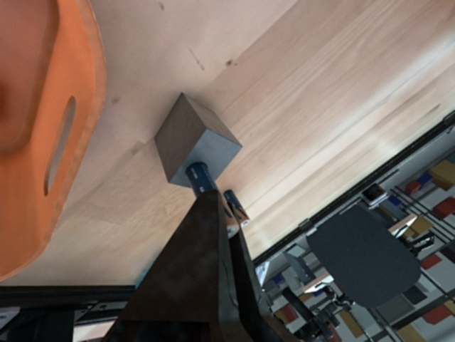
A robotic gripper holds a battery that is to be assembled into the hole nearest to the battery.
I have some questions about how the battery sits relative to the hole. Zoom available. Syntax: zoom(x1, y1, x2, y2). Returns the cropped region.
zoom(150, 100, 250, 200)
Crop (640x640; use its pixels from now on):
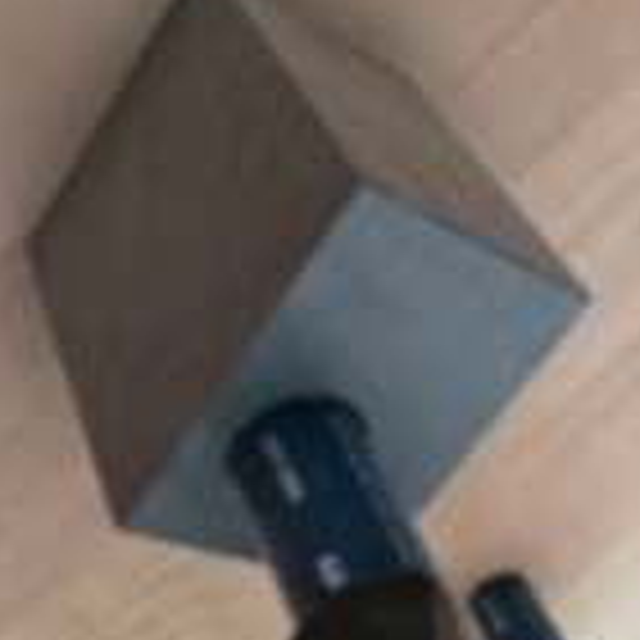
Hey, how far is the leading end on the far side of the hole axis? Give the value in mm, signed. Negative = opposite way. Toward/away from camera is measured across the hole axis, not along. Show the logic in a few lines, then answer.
Leading end at (293, 447), hole at (297, 454)
Gap along the axis ≈ 0.6 mm
Pushed straight in, it lands at (292, 444)
Its miss has a component of 12.1 px towards the camera
Scale that way ≈ 6.84 px/mm
Offset = 12.1 / 6.84 = 1.8 mm
Final answer: -1.8
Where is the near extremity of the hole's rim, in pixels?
(272, 403)
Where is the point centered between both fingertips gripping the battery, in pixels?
(426, 634)
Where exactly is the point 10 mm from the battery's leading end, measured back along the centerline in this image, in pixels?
(325, 513)
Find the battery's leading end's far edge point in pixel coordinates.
(314, 489)
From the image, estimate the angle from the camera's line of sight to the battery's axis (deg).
45
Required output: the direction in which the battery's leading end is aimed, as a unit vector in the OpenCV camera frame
[-0.41, -0.64, 0.64]
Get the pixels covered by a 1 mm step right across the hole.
9.7
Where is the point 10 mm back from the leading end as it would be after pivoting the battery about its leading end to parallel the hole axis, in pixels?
(325, 512)
